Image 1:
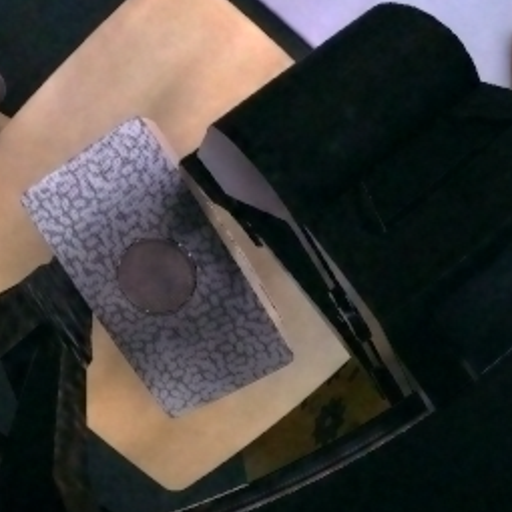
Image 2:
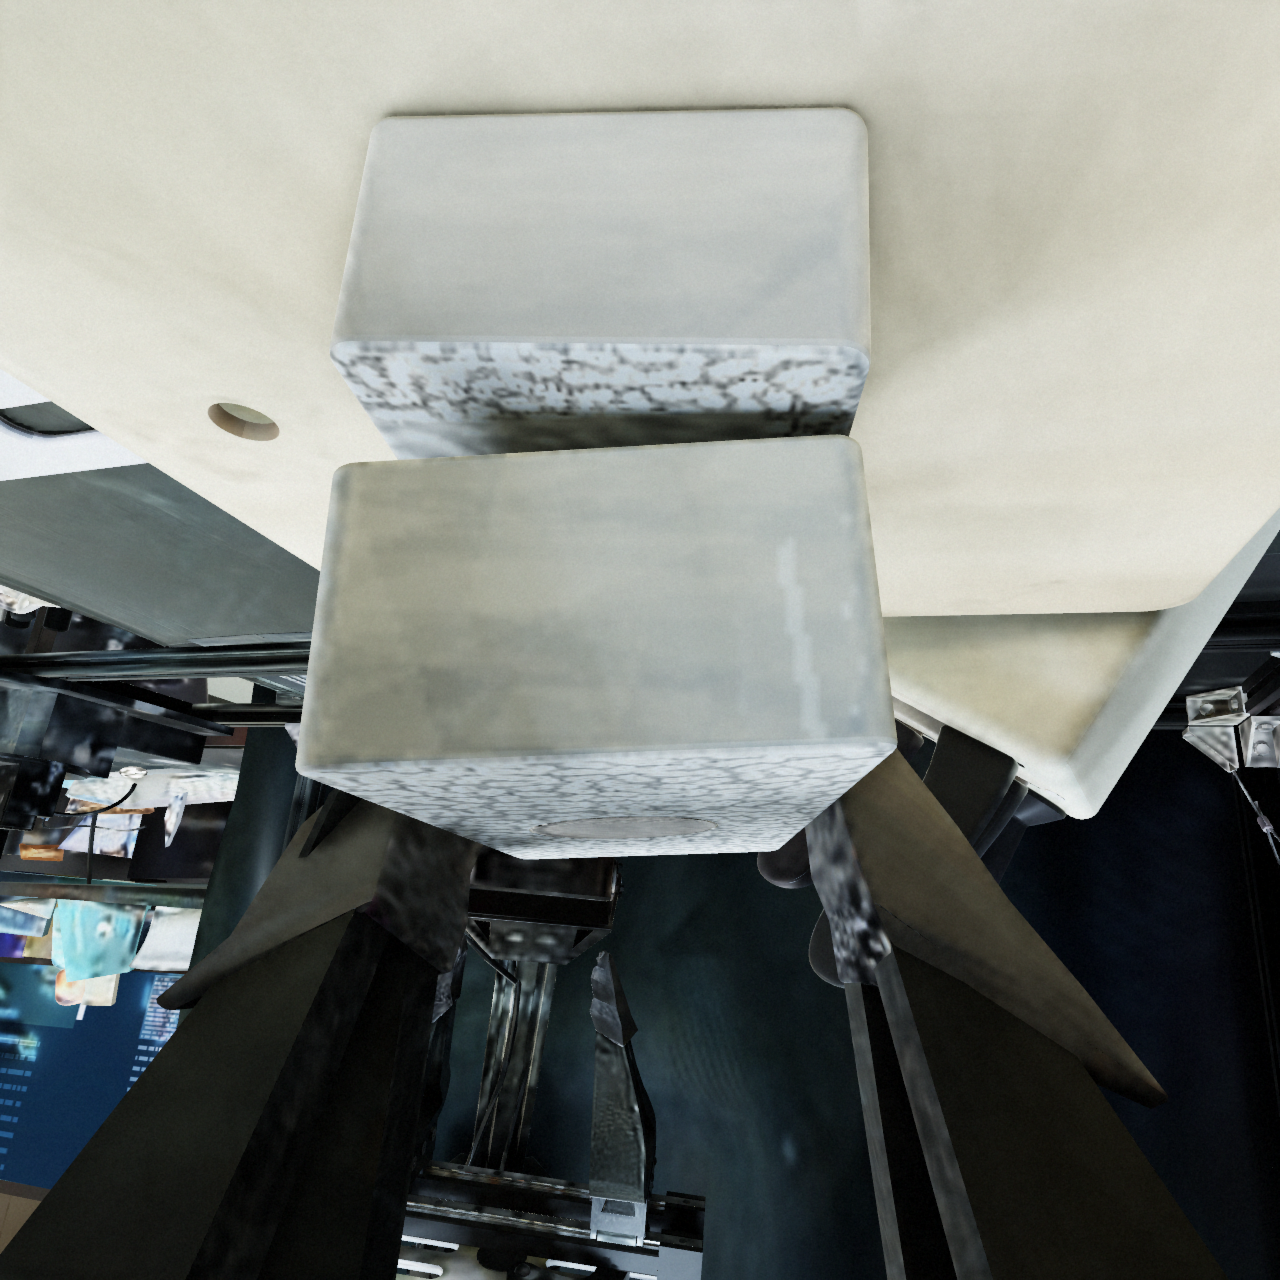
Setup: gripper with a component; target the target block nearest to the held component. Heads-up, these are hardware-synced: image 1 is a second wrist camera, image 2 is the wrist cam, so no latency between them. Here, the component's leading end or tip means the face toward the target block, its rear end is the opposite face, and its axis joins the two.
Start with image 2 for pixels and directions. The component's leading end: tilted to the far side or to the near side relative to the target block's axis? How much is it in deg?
1 deg to the far side

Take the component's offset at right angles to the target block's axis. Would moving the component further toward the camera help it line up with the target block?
Yes

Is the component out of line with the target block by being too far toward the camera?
No

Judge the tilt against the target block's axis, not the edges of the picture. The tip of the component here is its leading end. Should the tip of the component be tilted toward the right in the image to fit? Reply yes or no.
yes

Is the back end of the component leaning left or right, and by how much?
Right, 6°

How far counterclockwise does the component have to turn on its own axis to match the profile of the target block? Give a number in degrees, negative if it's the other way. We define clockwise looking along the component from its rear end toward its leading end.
1
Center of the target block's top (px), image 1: (173, 264)
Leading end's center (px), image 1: (167, 258)
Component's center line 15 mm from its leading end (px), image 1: (160, 275)
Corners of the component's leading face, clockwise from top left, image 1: (47, 187), (152, 115), (285, 326), (178, 381)
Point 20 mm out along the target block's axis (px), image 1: (171, 281)
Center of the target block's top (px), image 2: (631, 568)
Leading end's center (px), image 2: (627, 626)
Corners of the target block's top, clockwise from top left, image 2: (303, 337), (884, 347), (781, 674), (527, 660)
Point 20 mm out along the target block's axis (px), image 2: (614, 756)
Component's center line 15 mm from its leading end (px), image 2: (630, 766)
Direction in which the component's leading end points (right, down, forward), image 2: [-0.03, -0.94, 0.33]
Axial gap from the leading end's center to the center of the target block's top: 5.4 mm
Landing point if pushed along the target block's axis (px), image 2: (631, 579)
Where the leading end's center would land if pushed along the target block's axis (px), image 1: (168, 255)
